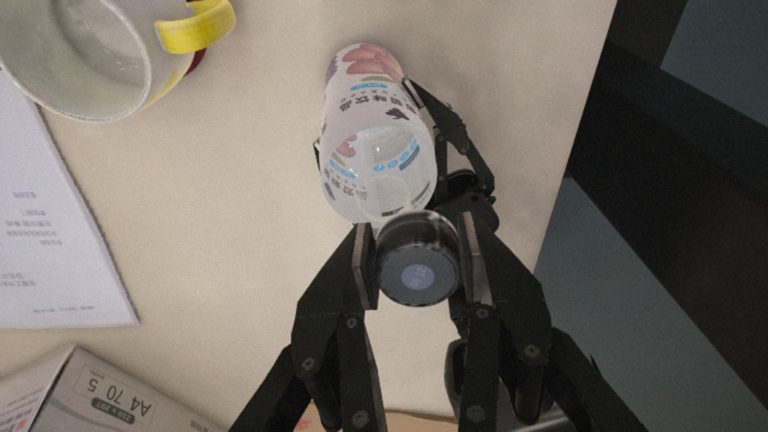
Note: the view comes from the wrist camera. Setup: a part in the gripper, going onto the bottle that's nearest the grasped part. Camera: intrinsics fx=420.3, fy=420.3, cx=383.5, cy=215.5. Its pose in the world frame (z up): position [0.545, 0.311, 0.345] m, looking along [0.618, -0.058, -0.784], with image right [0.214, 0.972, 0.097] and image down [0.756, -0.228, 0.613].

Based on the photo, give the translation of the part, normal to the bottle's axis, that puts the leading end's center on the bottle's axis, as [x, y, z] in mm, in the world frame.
[14.3, -11.1, 0.0]
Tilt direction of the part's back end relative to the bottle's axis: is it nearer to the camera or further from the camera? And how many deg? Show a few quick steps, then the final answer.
If it were straight, the part would be seen about 43° from end-on
It's seen about 35° from end-on
Its back end leans 43 - 35 = 8° nearer to the camera, so its leading end points further from the camera
Final answer: nearer, 8 degrees
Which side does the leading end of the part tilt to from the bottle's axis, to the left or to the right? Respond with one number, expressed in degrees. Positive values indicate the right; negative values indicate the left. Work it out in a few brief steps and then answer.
Leading end at (417, 243)
20 mm back along its center line: (418, 277)
If it were straight, that would be at (426, 281)
The difference has a component of 7.2 px to the left
At about 2.87 px/mm, that's 7.2 / 2.87 = 2.5 mm
Its back end leans asin(2.5 / 20) = 7° that way, so its leading end points to the right
Final answer: +7
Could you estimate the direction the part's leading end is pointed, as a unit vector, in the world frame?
[0.14, 0.12, -0.98]
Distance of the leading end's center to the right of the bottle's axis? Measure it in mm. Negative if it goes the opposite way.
+10.5
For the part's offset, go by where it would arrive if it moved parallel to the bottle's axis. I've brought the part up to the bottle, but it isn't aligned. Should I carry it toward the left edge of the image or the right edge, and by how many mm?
The left edge, 10.5 mm
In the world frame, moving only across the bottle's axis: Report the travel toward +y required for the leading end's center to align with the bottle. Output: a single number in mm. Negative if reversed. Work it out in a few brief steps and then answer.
Move to the right ≈ -10.5 mm, along [0.04, 1.00, 0.00]
Move further from the camera ≈ 14.7 mm, along [1.00, -0.04, 0.00]
y: -10.5 × 1.0 + 14.7 × -0.04 = -11.1 mm
Final answer: -11.1
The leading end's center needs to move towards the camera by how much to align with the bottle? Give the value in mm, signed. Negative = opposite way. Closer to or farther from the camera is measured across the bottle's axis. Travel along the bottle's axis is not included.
-14.7
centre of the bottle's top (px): (387, 221)
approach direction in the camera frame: [-0.10, -0.61, 0.78]
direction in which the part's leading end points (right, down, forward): [0.05, -0.53, 0.85]
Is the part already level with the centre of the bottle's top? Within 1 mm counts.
no
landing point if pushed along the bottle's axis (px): (404, 192)
